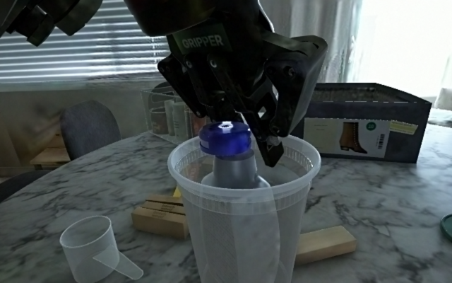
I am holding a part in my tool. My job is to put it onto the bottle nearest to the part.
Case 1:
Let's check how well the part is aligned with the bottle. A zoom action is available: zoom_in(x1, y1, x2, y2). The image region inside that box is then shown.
zoom_in(170, 100, 270, 200)
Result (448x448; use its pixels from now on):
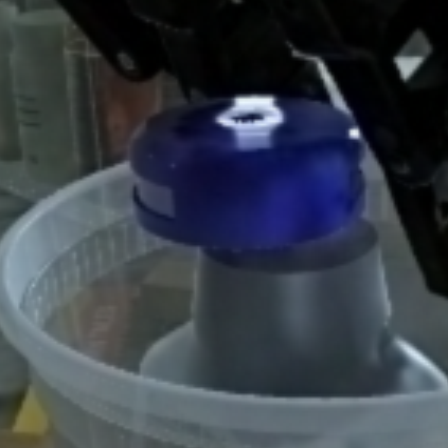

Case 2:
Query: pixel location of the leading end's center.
[249, 205]

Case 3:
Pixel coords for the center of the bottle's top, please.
[287, 235]

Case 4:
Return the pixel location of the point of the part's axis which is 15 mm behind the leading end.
[245, 122]

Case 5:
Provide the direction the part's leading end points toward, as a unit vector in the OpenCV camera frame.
[0.04, 0.94, 0.33]

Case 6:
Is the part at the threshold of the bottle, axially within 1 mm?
No

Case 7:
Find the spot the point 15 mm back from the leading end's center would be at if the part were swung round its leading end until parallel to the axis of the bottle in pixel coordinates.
[245, 123]

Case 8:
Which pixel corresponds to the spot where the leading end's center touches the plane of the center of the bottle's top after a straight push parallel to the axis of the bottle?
[250, 223]

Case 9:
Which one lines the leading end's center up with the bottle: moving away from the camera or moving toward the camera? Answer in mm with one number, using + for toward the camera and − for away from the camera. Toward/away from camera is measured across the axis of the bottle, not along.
+5.8

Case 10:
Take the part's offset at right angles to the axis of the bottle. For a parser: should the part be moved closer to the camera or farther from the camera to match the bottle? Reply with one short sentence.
It should be moved closer to the camera.

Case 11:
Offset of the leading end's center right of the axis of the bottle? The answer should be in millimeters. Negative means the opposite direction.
-6.3

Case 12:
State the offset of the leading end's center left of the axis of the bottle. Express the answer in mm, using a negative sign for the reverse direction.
+6.3

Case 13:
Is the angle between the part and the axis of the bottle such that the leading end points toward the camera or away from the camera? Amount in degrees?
Toward, 1.0°
